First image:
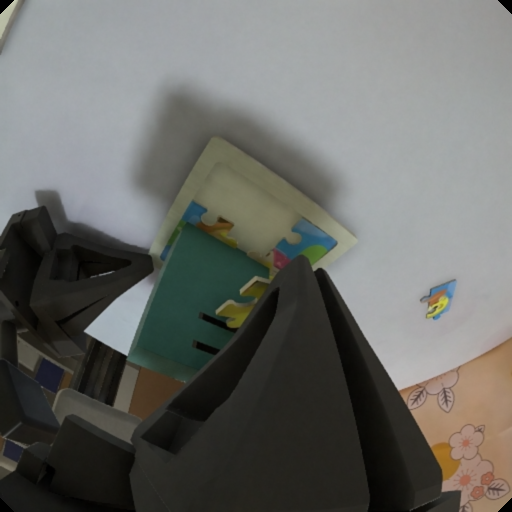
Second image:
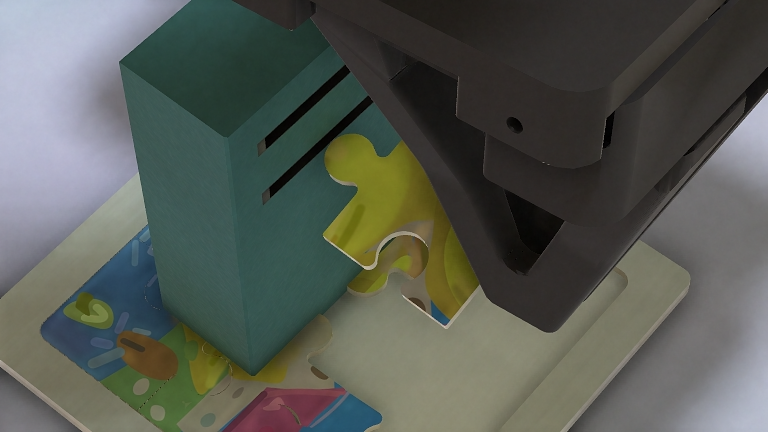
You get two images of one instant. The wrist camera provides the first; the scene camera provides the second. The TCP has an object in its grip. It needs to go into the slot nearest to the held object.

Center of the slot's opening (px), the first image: (230, 327)
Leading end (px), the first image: (231, 325)
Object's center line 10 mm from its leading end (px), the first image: (242, 317)
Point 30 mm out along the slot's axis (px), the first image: (268, 300)
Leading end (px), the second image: (331, 145)
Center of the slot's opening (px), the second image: (325, 140)
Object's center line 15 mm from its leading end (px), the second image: (392, 189)
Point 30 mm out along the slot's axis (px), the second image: (451, 228)
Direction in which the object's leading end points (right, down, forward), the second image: [-0.76, -0.55, 0.36]
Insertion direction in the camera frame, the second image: [-0.76, -0.54, 0.36]
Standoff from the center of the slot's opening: 1 mm
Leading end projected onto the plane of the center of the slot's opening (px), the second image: (326, 142)
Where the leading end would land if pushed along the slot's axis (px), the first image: (229, 326)

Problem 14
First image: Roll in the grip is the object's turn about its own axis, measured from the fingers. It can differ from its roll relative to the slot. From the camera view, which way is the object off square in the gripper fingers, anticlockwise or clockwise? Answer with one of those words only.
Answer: anticlockwise

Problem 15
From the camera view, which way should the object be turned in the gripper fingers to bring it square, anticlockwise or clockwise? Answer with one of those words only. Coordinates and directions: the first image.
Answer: clockwise

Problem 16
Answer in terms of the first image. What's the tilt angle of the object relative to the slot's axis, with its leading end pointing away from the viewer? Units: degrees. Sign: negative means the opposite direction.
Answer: -1

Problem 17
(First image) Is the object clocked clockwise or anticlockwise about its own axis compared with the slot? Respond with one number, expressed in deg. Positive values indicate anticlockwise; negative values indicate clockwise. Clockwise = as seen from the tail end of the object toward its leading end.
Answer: 16

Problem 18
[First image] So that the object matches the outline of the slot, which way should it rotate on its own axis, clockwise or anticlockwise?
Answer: Clockwise

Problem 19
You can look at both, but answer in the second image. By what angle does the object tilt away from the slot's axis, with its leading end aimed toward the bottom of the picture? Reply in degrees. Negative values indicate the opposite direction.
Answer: -1

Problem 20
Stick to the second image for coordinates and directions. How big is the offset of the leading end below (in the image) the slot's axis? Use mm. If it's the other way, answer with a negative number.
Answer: 0
